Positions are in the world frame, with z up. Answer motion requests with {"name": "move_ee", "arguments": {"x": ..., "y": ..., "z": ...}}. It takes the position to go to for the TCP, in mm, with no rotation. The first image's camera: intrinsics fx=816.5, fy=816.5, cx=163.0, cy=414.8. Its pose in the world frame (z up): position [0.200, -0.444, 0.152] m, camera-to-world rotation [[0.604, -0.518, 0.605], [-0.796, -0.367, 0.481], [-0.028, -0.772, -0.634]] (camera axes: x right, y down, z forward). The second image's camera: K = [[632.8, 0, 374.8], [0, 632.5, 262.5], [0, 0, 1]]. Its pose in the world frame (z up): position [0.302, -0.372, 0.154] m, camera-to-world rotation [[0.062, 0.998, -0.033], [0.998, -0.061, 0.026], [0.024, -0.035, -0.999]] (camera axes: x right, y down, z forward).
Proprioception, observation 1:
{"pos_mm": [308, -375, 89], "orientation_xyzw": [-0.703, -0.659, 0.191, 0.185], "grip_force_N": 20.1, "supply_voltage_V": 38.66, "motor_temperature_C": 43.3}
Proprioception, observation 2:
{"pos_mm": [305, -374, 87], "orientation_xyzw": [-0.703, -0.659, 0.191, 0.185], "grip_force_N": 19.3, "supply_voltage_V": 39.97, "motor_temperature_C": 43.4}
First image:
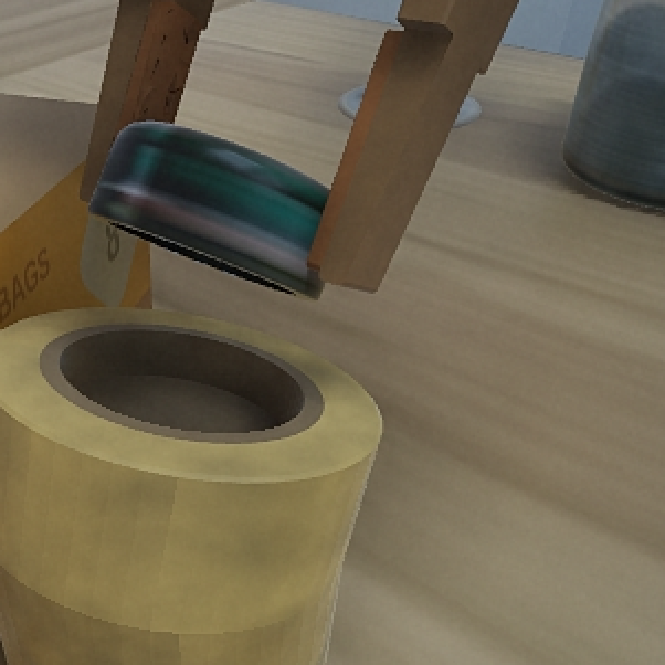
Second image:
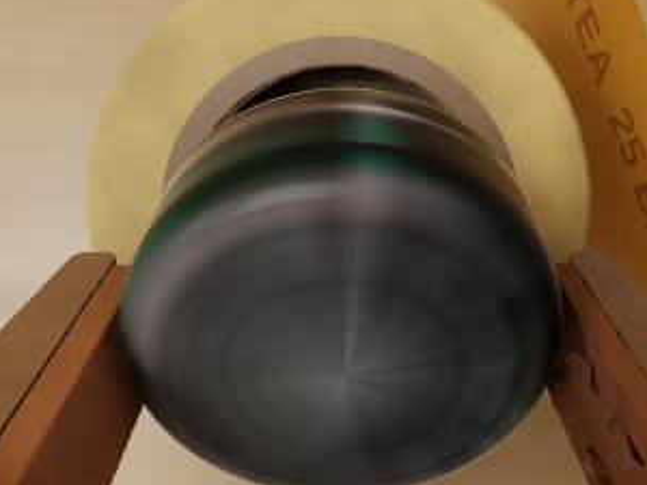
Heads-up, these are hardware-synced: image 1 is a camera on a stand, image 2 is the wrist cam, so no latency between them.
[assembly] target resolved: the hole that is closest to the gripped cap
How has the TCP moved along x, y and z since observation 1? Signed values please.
[-3, 1, -2]
